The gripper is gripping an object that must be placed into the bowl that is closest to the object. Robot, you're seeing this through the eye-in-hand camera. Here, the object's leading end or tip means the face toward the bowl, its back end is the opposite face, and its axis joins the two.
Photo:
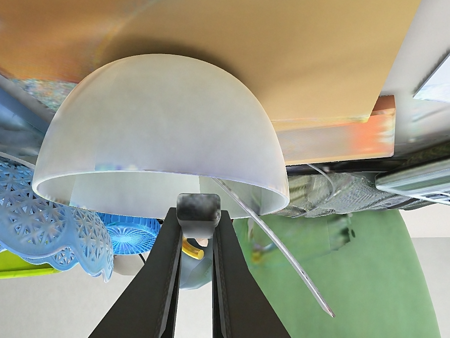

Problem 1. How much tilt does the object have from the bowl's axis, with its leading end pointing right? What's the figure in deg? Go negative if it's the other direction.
0

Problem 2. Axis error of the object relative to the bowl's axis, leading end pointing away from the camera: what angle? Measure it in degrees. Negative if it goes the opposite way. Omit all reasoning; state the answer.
+2

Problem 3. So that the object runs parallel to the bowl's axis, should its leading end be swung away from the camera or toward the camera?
toward

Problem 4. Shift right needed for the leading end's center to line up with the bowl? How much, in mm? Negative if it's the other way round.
-13

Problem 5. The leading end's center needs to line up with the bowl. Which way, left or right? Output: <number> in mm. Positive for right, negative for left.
-13

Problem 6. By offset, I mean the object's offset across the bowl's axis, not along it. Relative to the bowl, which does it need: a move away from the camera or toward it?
away

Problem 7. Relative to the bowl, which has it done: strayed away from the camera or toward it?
toward

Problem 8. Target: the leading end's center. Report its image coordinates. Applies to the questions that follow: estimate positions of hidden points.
(198, 208)

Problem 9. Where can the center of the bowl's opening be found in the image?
(166, 203)

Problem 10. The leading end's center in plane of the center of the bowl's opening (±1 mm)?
no

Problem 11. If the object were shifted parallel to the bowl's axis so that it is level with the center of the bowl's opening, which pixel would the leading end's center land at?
(198, 198)
